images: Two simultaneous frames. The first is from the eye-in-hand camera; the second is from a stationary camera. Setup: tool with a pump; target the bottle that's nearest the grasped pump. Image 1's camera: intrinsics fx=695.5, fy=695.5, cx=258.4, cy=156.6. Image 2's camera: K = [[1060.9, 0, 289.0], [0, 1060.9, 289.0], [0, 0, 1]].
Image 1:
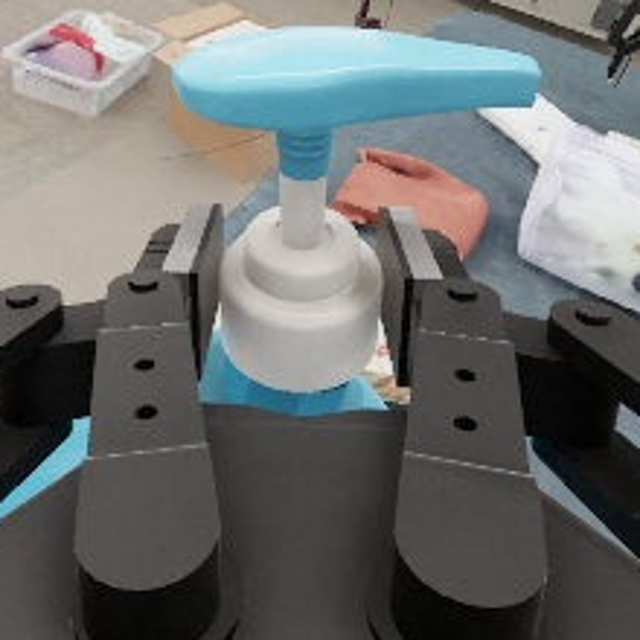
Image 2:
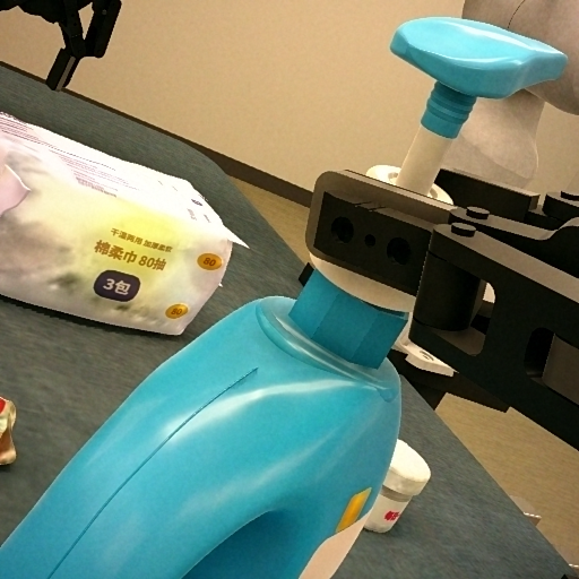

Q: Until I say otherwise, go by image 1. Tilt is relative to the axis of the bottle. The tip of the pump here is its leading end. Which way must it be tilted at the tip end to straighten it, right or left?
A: left
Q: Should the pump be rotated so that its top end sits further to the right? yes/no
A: yes
